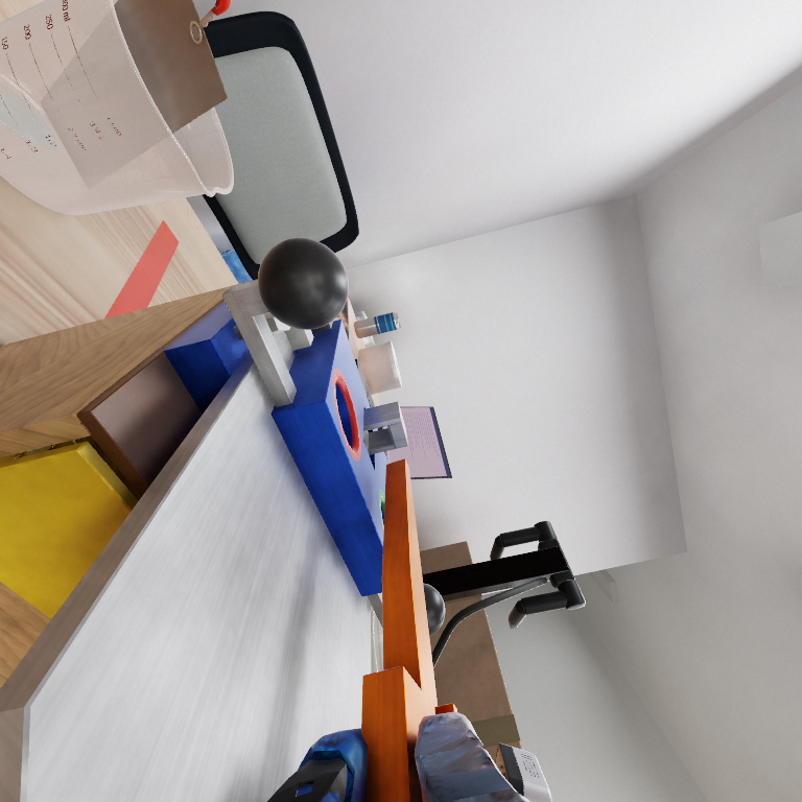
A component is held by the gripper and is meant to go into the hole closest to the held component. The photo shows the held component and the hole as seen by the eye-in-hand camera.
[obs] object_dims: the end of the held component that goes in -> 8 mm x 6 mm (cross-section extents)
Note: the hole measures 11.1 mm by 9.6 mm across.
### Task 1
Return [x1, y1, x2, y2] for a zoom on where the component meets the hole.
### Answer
[340, 390, 470, 520]
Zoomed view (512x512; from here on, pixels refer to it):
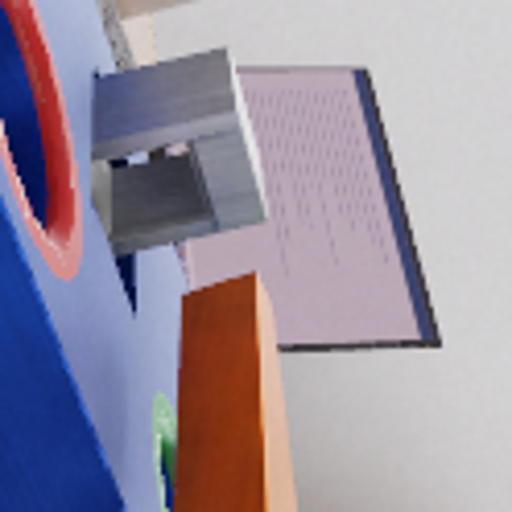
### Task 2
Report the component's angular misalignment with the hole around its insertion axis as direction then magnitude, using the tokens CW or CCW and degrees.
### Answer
CCW 7.2
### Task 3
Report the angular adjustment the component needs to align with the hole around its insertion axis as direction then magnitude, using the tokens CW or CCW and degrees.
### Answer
CW 7.2
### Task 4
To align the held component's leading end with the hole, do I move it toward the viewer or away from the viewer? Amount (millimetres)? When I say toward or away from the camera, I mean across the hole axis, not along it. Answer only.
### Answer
0 mm
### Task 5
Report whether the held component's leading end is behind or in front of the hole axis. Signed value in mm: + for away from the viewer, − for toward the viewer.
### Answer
0
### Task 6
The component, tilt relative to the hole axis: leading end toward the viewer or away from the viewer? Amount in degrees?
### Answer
away, 0.3°
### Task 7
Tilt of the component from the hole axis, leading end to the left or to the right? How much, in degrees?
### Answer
right, 1.0°
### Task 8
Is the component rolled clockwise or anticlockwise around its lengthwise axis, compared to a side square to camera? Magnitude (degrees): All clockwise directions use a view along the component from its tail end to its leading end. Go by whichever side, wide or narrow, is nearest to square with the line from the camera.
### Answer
anticlockwise, 16.8°
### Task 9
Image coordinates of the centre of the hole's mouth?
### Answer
(147, 191)
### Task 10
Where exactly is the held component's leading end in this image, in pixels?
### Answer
(226, 298)
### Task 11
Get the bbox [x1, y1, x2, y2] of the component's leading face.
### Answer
[178, 267, 272, 328]
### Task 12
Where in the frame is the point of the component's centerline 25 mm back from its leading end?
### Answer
(241, 491)
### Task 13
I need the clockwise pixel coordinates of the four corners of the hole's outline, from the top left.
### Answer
(85, 167), (187, 144), (207, 214), (109, 236)
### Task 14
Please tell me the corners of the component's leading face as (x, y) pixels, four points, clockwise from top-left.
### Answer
(178, 292), (255, 267), (272, 305), (197, 328)
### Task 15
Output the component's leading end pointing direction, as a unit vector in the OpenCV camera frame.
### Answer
[-0.06, -0.50, 0.86]
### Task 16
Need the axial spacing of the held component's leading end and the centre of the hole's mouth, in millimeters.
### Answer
20 mm
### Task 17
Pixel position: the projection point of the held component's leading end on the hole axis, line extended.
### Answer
(152, 307)
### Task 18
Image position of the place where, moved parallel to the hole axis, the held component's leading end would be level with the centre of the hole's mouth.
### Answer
(214, 183)
